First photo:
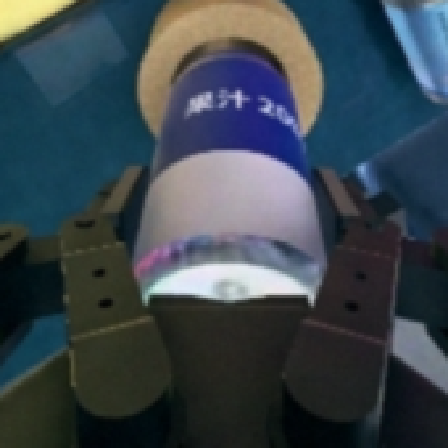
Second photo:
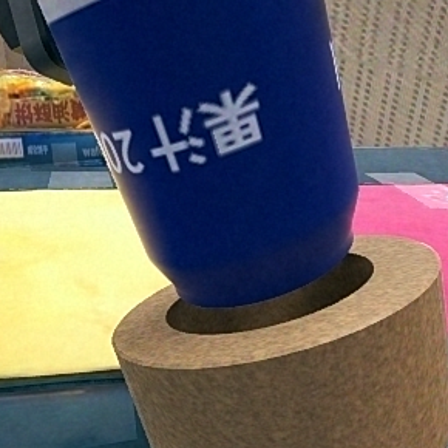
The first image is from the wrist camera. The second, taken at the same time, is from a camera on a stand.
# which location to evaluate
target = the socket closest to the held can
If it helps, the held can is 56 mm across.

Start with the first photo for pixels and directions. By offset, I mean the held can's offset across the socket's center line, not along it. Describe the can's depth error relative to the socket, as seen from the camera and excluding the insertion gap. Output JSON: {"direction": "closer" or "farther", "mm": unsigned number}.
{"direction": "closer", "mm": 3}

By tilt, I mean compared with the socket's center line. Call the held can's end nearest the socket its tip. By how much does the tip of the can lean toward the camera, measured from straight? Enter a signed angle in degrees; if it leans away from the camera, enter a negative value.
9.8°

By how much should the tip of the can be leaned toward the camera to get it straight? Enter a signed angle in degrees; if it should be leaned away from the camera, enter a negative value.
-9.8°
